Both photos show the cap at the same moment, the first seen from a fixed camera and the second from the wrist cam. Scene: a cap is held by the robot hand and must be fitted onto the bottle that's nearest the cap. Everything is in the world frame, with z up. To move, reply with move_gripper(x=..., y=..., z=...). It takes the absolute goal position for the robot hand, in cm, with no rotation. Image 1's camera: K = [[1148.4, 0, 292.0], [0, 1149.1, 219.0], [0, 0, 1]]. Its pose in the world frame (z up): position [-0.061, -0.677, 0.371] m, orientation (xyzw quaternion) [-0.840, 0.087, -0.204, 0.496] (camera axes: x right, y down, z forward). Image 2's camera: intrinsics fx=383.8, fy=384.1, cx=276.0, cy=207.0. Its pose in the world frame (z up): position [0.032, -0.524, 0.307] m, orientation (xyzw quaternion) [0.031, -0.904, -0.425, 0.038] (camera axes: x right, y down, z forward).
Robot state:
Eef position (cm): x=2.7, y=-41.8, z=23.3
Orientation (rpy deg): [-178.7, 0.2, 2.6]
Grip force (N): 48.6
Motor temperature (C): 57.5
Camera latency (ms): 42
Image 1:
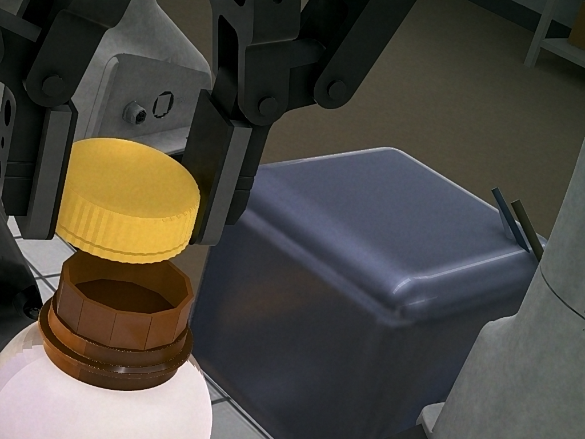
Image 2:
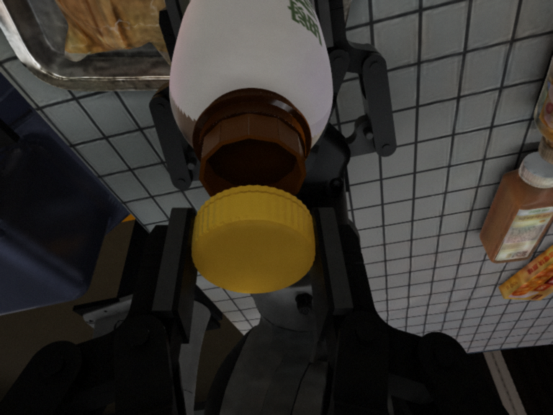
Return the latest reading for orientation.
[-178.7, 0.2, 2.6]
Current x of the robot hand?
2.7
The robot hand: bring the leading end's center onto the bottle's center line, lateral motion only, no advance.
move_gripper(x=2.8, y=-43.4, z=23.3)
